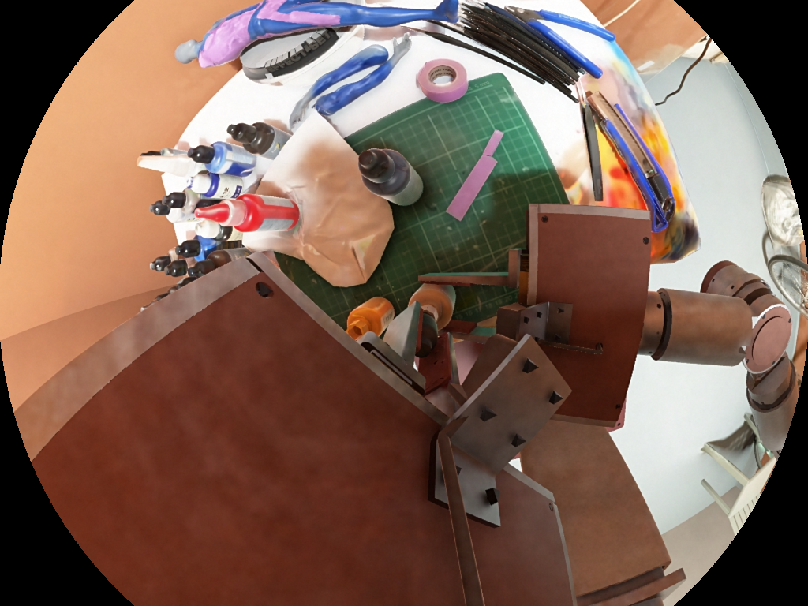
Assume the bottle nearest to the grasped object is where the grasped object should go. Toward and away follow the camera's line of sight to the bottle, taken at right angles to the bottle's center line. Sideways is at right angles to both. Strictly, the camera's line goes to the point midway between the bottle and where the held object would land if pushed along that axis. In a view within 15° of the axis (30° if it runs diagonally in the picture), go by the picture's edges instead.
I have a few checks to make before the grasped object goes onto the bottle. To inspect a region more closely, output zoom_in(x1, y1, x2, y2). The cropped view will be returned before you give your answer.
zoom_in(360, 280, 460, 380)
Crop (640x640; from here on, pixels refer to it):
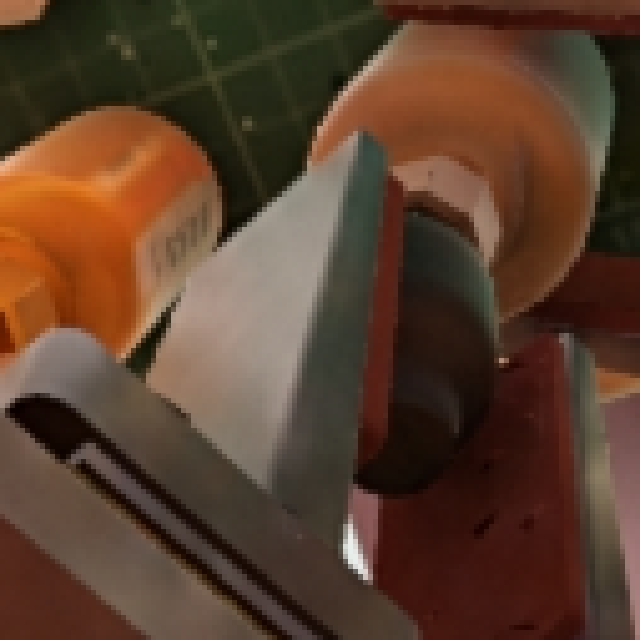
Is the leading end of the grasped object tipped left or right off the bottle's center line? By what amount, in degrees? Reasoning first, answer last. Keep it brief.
Leading end at (392, 303)
20 mm back along its center line: (393, 406)
If it were straight, that would be at (354, 377)
The difference has a component of 48.2 px right
At about 11.79 px/mm, that's 48.2 / 11.79 = 4.1 mm
Its tail end leans asin(4.1 / 20) = 12° that way, so its leading end points left
Answer: left, 12 degrees
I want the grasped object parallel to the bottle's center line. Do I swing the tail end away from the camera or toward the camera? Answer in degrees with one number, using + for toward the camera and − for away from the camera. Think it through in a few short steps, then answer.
Leading end at (392, 303)
20 mm back along its center line: (393, 406)
If it were straight, that would be at (354, 377)
The difference has a component of 10.8 px away from the camera
At about 10.83 px/mm, that's 10.8 / 10.83 = 1.0 mm
Its tail end leans asin(1.0 / 20) = 3° that way, so its leading end points toward the camera
Answer: 3
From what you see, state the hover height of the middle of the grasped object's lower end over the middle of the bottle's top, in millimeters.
15.8 mm
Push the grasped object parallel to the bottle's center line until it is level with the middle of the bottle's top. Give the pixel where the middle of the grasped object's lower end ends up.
(416, 255)
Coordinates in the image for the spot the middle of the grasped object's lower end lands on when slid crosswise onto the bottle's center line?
(390, 306)
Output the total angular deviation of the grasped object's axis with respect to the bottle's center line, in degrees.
12 degrees
